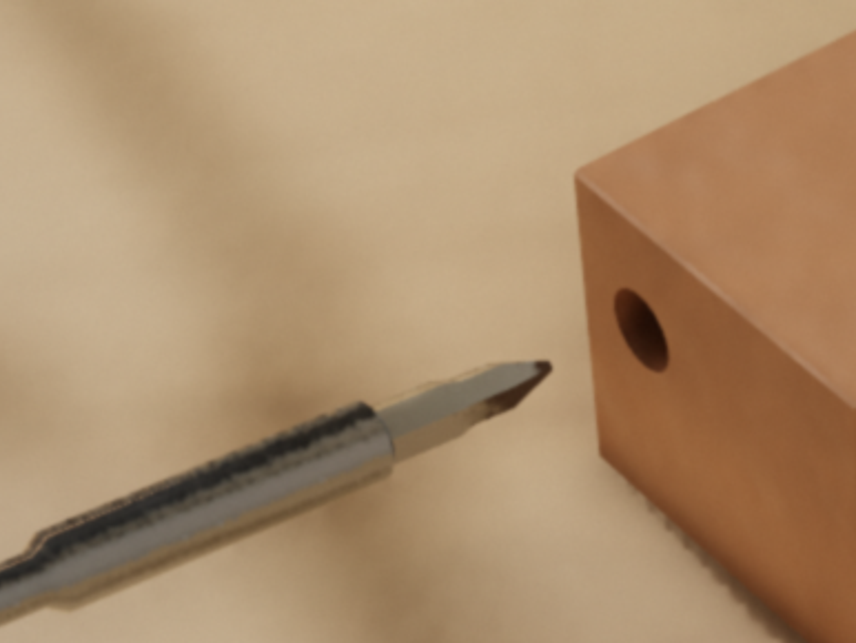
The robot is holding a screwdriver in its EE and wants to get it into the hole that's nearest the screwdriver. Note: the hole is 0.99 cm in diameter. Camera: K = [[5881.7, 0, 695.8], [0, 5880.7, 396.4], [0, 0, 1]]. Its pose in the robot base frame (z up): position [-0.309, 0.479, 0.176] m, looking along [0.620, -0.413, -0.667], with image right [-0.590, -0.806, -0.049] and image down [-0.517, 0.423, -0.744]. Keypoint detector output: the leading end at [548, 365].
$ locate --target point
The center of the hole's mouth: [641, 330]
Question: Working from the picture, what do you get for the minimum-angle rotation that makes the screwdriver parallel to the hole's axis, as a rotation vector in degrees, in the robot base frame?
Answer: [-5, 0, 0]
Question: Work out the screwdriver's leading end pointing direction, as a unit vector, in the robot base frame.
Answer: [-0.01, -1.00, -0.09]
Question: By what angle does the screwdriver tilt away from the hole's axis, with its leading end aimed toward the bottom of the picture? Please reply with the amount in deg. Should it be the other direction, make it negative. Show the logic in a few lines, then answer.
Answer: Leading end at [548, 365]
50 mm back along its center line: [138, 537]
If it were straight, that would be at [143, 574]
The difference has a component of 35.5 px toward the top of the picture
At about 9.94 px/mm, that's 35.5 / 9.94 = 3.6 mm
Its rear end leans asin(3.6 / 50) = 4° that way, so its leading end points toward the bottom of the picture
Answer: 4
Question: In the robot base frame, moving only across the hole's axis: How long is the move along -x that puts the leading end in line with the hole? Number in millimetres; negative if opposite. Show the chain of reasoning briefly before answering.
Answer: Move toward the bottom of the picture ≈ 1.2 mm, along [-0.72, 0.00, -0.69]
Move to the far side ≈ 4.8 mm, along [0.69, 0.00, -0.72]
x: 1.2 × -0.72 + 4.8 × 0.69 = 2.4 mm
Answer: -2.4
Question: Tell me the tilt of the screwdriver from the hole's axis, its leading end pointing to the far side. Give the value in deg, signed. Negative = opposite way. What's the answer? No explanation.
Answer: 4
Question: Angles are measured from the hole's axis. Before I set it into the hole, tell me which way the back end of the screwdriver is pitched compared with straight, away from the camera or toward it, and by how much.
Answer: Toward the camera by 4°
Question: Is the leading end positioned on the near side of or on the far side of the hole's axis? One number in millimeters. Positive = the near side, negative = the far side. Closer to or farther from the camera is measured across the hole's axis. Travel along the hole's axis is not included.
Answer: 4.8
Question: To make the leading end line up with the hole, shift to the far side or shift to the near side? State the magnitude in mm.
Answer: far side, 4.8 mm
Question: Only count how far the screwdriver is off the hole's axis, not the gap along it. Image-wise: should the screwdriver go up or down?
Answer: Down
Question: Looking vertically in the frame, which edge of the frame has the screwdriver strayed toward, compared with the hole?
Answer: The top edge
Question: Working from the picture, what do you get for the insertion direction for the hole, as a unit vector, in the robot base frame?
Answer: [0.00, -1.00, 0.00]
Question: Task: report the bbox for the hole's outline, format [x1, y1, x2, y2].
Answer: [614, 288, 668, 372]
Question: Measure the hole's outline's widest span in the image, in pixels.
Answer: 93 px
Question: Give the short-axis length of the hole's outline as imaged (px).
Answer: 38 px
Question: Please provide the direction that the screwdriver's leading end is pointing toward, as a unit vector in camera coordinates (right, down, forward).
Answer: [0.81, -0.35, 0.47]
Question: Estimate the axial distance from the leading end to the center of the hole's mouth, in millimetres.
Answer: 13.4 mm
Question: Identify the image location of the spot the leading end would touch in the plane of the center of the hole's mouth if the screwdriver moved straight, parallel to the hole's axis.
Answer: [652, 312]
